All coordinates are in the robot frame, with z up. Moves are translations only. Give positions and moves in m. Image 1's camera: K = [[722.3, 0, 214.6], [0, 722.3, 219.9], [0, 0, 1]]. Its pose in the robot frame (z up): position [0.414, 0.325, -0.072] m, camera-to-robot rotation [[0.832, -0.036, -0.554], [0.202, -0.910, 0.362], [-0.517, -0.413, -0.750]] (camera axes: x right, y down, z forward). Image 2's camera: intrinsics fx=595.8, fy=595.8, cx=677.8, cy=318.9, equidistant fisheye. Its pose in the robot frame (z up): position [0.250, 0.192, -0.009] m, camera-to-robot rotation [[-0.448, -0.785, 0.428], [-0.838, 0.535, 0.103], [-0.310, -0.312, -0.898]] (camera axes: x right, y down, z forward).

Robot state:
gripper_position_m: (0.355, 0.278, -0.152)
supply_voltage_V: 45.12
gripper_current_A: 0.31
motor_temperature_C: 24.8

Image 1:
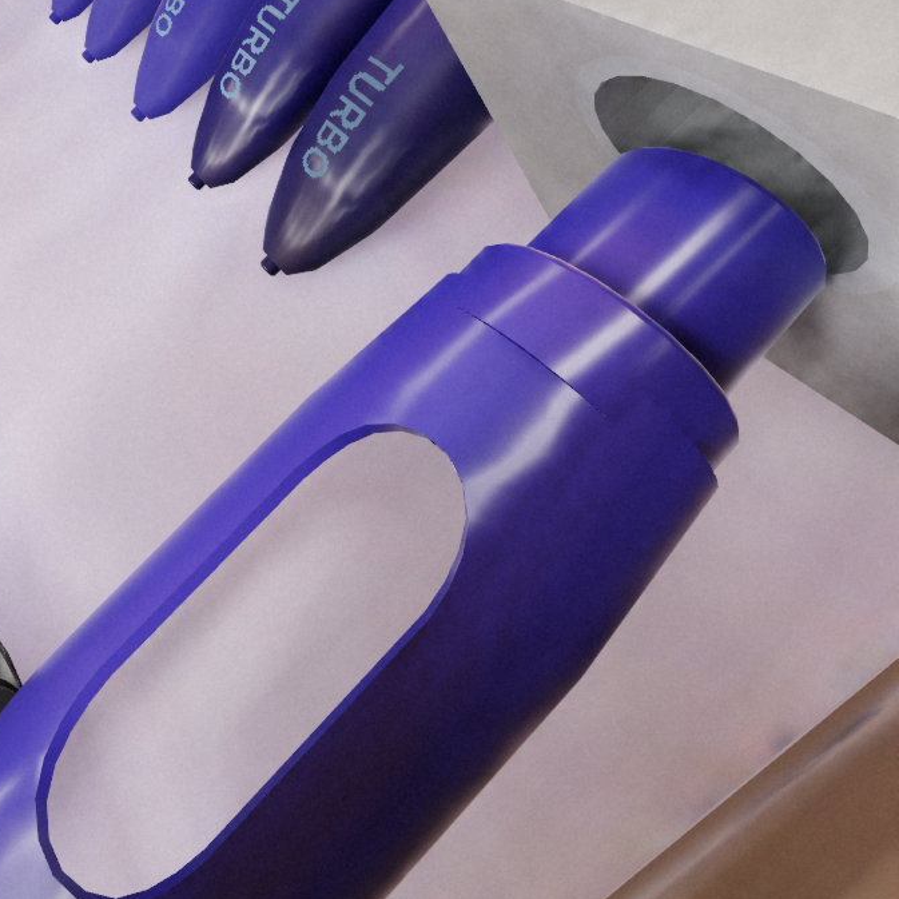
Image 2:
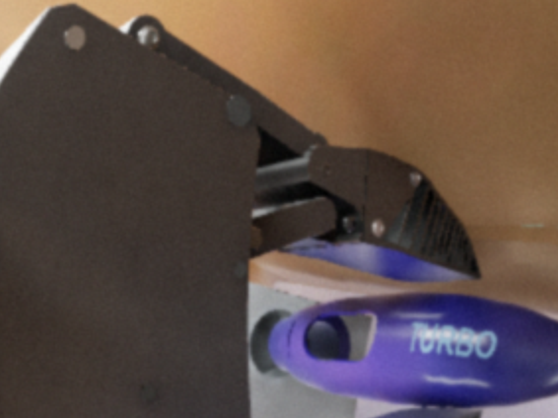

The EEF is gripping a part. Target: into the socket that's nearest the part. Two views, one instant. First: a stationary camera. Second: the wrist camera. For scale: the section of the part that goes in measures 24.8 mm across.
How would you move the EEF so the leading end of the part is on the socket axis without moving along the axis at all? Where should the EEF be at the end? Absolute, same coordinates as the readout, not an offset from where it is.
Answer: (0.354, 0.279, -0.147)
